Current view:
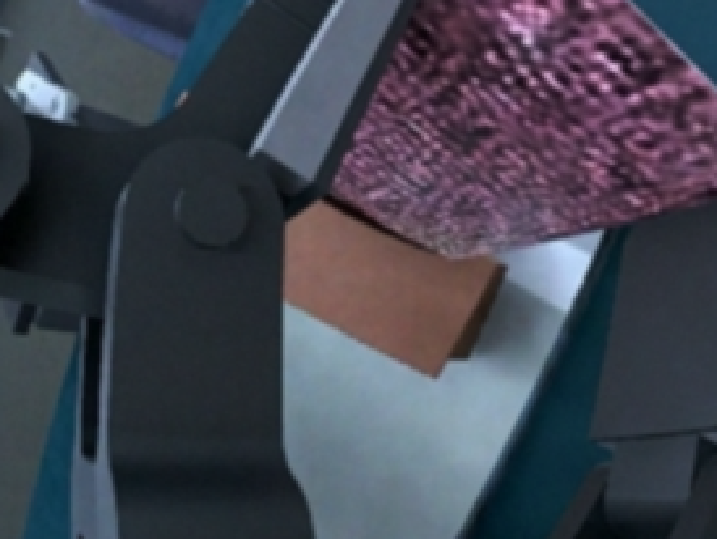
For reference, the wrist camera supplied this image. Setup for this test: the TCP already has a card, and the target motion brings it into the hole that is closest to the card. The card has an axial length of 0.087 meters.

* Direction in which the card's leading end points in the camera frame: [-0.49, 0.25, 0.83]

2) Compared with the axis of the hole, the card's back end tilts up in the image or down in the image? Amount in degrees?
Up, 9°

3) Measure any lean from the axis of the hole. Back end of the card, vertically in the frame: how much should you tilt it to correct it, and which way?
9°, down

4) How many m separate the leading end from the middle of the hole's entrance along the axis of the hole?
Unclear from nearly end-on: about 0.0110 to 0.0280 m. A look from the side would help.

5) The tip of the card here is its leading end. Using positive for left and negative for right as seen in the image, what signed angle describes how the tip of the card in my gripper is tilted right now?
24°

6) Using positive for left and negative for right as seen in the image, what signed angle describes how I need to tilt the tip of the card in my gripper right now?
-24°

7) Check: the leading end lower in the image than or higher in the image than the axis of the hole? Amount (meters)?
Higher, 0.0006 m
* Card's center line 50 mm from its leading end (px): (492, 139)
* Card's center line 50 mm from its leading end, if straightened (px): (362, 190)
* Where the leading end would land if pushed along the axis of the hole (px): (352, 204)
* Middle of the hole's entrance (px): (346, 206)
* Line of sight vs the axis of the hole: 2°
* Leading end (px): (354, 201)
